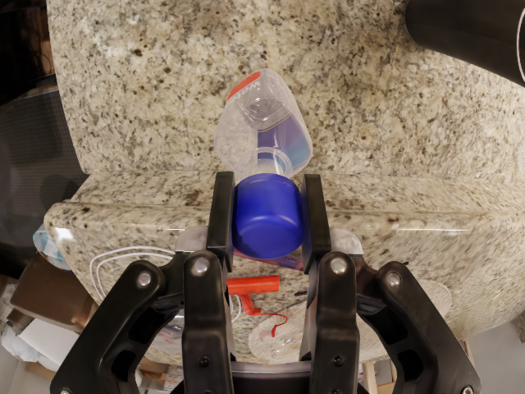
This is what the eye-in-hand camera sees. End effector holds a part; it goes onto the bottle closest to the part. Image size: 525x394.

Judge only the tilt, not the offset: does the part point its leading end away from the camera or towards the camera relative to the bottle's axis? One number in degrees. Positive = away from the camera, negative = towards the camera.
-8
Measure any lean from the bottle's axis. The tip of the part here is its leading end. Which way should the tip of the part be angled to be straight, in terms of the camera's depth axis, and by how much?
Away from the camera, 8°
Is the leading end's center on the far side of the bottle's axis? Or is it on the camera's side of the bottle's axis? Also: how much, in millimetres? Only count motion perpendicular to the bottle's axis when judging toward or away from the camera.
11.5 mm to the camera's side
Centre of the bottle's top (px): [265, 190]
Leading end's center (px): [266, 198]
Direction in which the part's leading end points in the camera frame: [-0.01, -0.72, 0.70]
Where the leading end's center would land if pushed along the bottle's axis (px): [265, 172]
